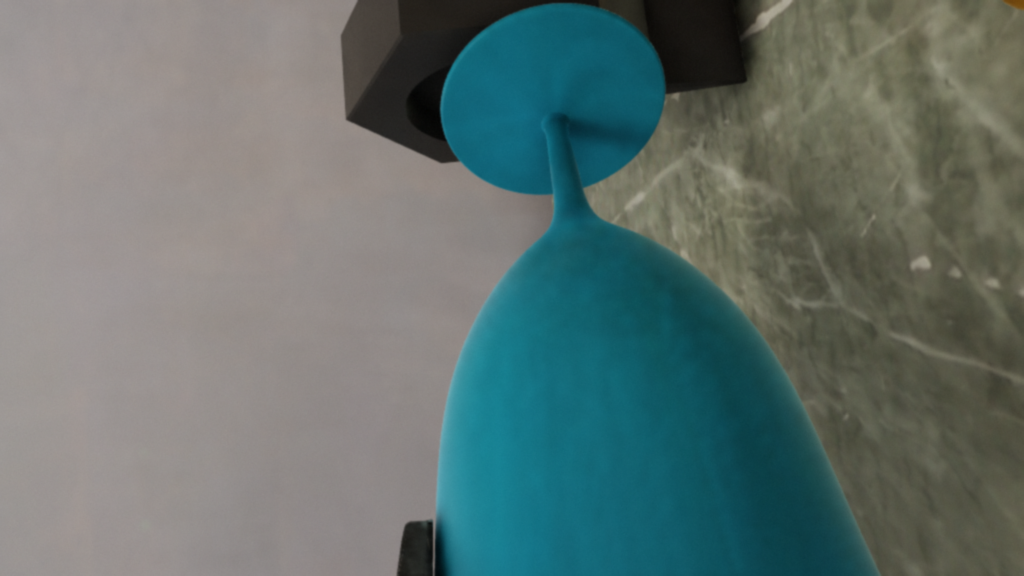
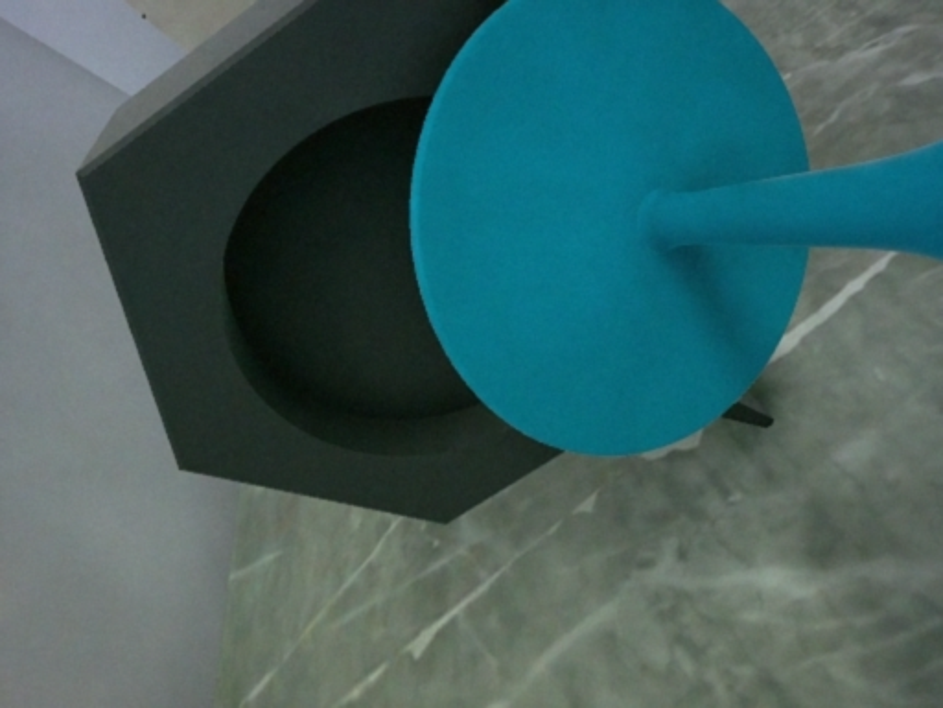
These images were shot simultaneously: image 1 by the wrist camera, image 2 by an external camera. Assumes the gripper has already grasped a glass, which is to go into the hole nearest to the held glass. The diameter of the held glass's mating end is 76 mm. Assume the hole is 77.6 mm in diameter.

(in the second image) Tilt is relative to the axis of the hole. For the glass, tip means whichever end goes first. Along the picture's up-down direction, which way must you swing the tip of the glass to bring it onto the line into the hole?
Upward
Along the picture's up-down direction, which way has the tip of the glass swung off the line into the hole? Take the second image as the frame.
Downward
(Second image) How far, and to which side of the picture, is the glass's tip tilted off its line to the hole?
12° to the left
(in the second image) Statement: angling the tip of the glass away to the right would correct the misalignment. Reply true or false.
true
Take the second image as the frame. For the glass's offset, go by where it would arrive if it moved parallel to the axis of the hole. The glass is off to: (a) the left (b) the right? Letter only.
b
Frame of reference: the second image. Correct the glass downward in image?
Yes
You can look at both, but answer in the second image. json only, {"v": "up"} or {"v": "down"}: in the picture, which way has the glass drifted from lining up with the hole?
{"v": "up"}
